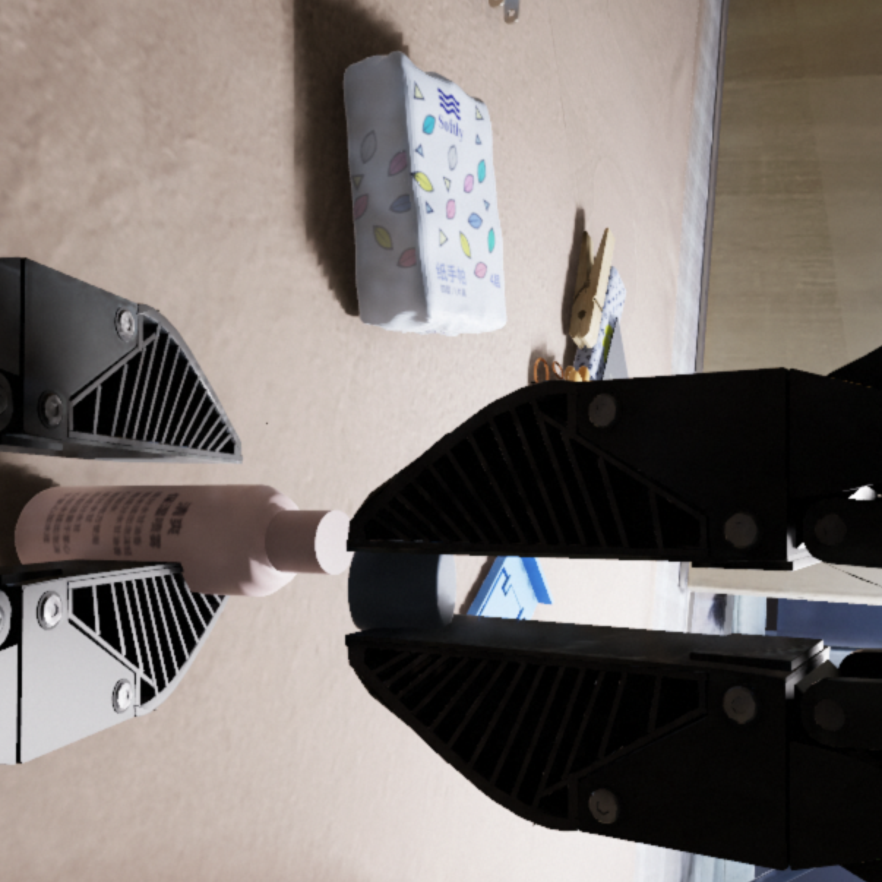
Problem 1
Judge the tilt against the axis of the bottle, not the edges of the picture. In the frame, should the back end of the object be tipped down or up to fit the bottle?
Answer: down

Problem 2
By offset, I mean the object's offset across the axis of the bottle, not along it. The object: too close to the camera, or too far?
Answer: Too close

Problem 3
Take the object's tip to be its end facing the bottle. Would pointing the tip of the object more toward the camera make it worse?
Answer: Yes

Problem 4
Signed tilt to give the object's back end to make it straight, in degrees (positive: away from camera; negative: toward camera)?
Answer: -17°

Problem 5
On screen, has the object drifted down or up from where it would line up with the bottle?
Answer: Down
